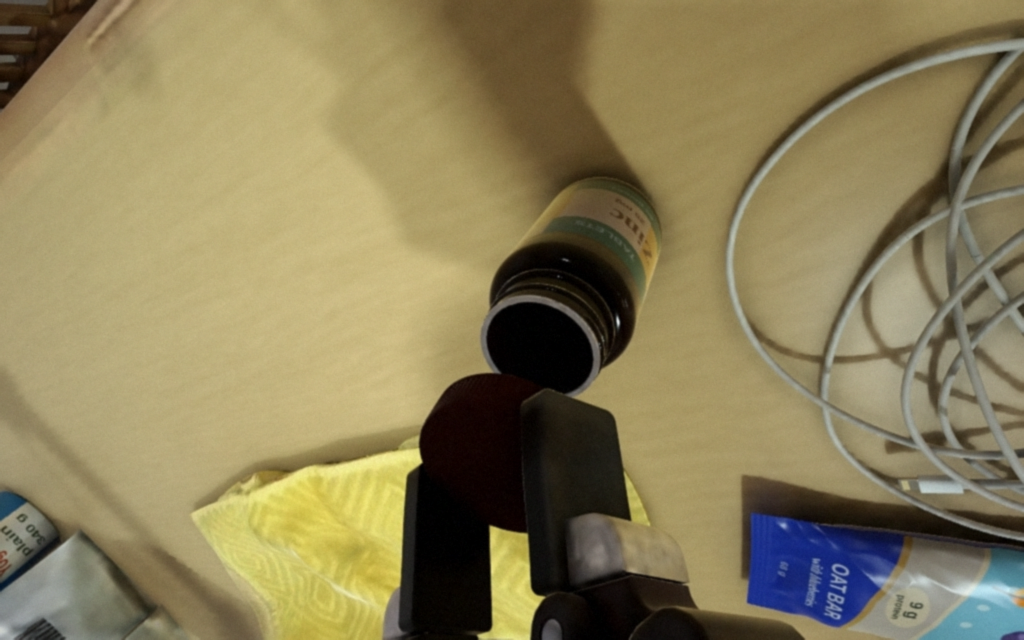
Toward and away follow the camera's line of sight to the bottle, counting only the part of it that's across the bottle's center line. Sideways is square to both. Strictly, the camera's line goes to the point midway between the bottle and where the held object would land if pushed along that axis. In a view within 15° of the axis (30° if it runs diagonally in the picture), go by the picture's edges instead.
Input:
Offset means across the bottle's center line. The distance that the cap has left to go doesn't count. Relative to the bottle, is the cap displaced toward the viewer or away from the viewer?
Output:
Away from the viewer

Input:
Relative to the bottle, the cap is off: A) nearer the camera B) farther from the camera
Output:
B

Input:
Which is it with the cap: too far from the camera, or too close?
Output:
Too far from the camera, 4 mm.

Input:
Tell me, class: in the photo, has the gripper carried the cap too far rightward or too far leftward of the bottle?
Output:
It has carried it too far rightward.

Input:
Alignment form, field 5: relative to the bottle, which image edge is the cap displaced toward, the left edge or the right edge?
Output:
Right edge

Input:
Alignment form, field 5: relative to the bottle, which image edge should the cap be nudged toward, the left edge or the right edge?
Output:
Left edge
